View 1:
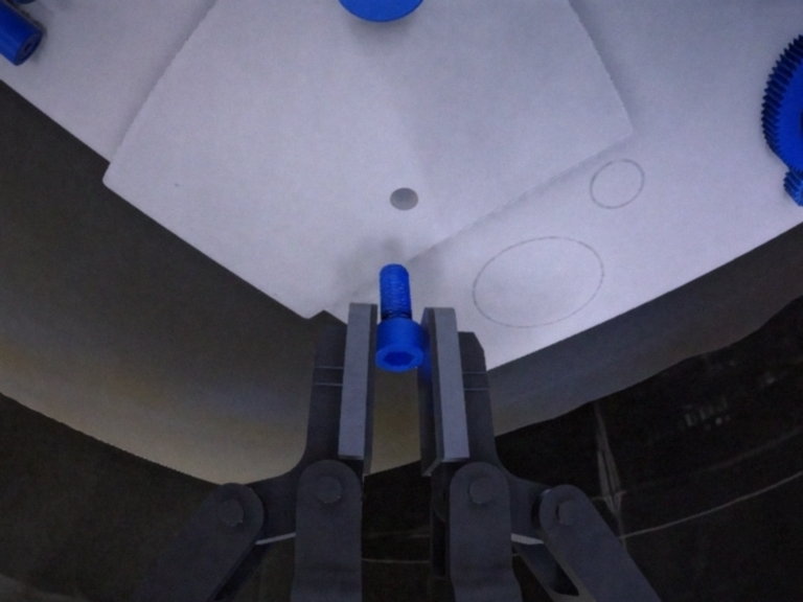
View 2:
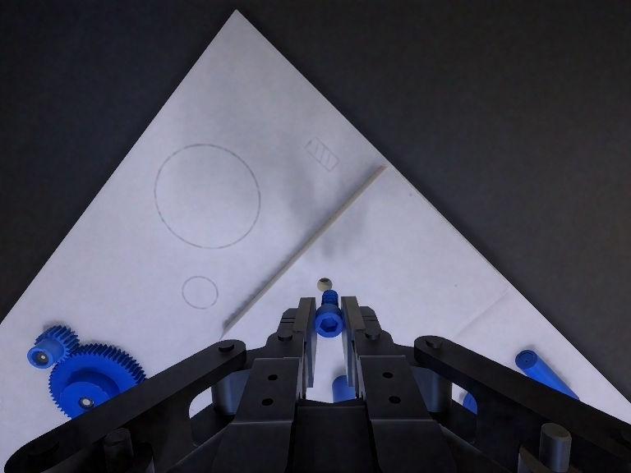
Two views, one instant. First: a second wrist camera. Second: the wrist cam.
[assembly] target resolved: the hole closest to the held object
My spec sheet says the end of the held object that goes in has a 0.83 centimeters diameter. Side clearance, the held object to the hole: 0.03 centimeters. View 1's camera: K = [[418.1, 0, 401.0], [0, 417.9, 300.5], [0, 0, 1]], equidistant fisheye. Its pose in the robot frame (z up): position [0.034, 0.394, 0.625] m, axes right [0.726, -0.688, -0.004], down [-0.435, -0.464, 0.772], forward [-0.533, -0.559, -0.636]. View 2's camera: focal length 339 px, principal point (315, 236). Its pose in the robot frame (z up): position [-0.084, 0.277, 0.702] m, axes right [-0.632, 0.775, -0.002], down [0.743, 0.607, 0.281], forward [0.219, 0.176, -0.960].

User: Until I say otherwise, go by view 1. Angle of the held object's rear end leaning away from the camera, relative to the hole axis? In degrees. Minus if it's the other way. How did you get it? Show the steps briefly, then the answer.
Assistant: If it were straight, the held object would be seen about 47° from end-on
It's seen about 48° from end-on
Its rear end leans 48 - 47 = 1° farther from the camera, so its leading end points closer to the camera
So: 1
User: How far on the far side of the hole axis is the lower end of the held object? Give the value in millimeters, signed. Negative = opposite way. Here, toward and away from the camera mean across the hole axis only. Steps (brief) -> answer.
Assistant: View 1: leading end at (394, 273), hole at (404, 199)
View 2: leading end at (330, 296), hole at (324, 285)
Let g be the gap along the axis, d the offset away from view 1's camera, and s the offset to the right in view 1
s ≈ -2.8 mm
In view 1 it looks 21.0 mm out along the axis: 0.6 g + 0.8 d + 0.01 s = 21.0
In view 2 it looks 5.9 mm out along the axis: 0.41 g - 0.91 d + 0.05 s = 5.9
Solving: g = 27.4 mm, d = 5.7 mm
So: 5.7
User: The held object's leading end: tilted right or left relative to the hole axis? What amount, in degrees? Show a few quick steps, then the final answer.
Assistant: Leading end at (394, 273)
20 mm back along its center line: (397, 331)
If it were straight, that would be at (392, 330)
The difference has a component of 5.0 px right
At about 3.91 px/mm, that's 5.0 / 3.91 = 1.3 mm
Its rear end leans asin(1.3 / 20) = 4° that way, so its leading end points left
So: left, 4°
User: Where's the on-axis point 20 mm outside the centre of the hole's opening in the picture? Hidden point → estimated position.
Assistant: (404, 241)
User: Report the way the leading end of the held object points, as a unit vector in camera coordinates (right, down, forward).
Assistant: [-0.06, -0.78, 0.62]
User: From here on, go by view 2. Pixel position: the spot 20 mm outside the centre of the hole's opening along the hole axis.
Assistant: (325, 300)
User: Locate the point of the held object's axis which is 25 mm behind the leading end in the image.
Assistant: (328, 321)
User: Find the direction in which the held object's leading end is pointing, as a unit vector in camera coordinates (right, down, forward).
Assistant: [0.07, -0.28, 0.96]
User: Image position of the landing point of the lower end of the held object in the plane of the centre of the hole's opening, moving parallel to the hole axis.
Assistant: (328, 275)
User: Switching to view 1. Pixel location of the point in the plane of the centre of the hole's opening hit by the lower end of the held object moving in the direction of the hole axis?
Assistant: (395, 213)
